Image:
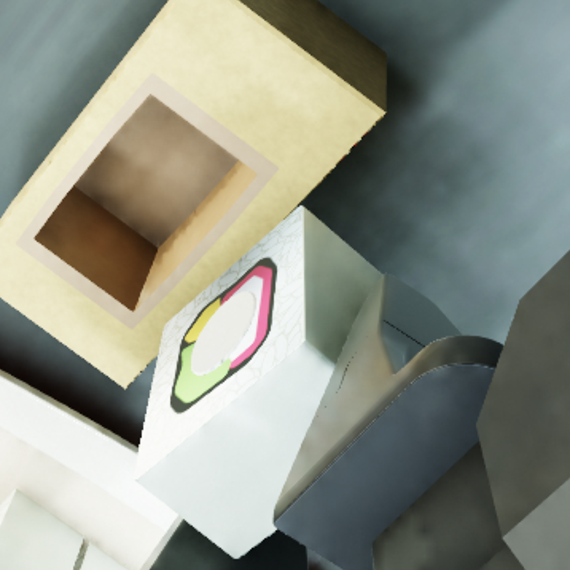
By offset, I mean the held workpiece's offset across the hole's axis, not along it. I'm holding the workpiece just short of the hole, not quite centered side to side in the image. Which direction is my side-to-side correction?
Leftward.
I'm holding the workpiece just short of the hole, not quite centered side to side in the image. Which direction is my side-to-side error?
Rightward.
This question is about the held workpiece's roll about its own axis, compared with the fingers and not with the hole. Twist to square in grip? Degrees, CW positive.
-8°
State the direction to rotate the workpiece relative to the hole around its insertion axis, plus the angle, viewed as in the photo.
counterclockwise, 6°
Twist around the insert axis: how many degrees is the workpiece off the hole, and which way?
6°, clockwise
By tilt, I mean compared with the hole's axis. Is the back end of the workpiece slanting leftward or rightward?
It slants rightward.
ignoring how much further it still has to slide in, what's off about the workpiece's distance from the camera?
it's too far
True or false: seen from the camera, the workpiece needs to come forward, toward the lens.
True
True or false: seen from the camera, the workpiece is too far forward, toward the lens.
False
